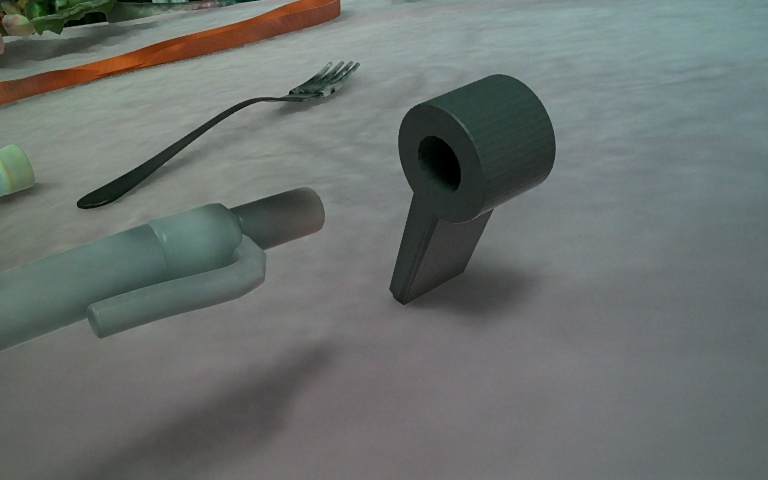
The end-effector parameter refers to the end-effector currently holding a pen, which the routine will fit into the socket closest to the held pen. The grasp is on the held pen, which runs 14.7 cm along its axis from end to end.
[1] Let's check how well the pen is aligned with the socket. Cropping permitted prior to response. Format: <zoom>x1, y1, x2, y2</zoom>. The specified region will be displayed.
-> <zoom>80, 0, 540, 460</zoom>
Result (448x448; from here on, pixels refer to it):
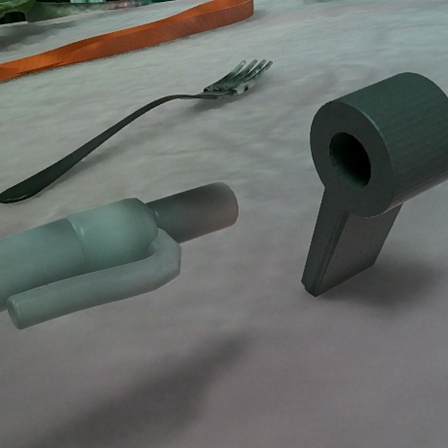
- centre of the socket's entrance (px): [349, 160]
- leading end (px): [228, 202]
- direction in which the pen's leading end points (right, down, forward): [0.77, -0.31, 0.56]
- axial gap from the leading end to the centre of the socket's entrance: 33 mm
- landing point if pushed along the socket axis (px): [335, 154]
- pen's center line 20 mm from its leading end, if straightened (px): [153, 235]
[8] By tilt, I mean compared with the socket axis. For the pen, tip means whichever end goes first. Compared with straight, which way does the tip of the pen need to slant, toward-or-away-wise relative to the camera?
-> Toward the camera
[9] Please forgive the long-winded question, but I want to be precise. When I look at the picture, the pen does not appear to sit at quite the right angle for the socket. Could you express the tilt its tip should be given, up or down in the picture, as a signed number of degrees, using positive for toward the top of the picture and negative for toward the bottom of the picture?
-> +4°
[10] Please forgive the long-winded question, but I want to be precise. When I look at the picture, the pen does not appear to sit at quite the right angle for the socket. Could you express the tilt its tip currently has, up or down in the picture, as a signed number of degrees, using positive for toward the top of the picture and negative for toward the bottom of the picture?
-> -4°
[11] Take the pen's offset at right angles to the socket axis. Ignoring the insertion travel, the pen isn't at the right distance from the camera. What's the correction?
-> Bring it closer to the camera.
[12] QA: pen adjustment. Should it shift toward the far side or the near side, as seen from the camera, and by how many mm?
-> Near side, 4 mm
